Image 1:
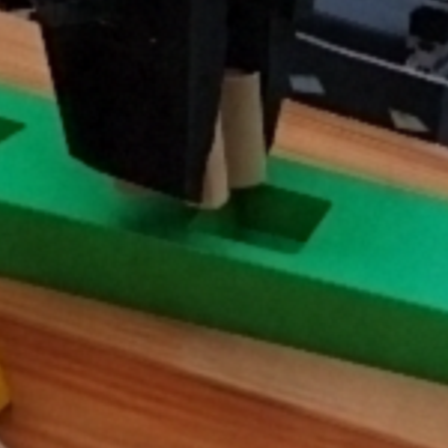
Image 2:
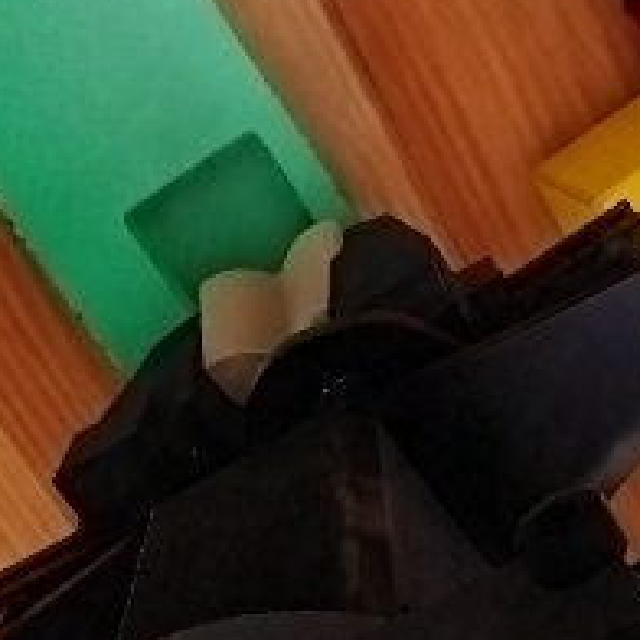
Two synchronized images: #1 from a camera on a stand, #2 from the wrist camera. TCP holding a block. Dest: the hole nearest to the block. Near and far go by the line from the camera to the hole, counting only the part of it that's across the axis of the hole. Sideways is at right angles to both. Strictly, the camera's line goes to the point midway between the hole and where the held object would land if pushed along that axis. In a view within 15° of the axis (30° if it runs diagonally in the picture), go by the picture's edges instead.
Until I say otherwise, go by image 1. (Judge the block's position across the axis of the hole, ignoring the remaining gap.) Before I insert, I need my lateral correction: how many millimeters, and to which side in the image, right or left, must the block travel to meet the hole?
14.6 mm, right
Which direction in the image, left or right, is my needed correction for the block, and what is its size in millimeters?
Right, 14.6 mm
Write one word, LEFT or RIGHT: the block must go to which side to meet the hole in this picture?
RIGHT
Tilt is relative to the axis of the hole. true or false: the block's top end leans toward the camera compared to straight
false
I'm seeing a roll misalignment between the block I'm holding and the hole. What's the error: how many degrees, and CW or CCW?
4° CW
